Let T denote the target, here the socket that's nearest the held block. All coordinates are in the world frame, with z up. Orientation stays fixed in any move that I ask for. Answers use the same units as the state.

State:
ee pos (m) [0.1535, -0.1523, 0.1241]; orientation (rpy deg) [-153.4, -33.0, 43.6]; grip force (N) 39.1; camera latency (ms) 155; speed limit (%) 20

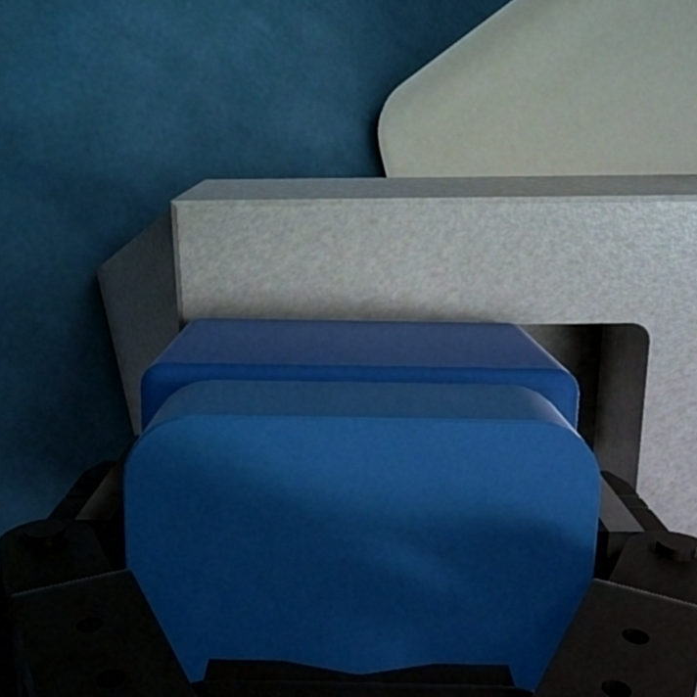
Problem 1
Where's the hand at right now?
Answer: [0.1535, -0.1523, 0.1241]
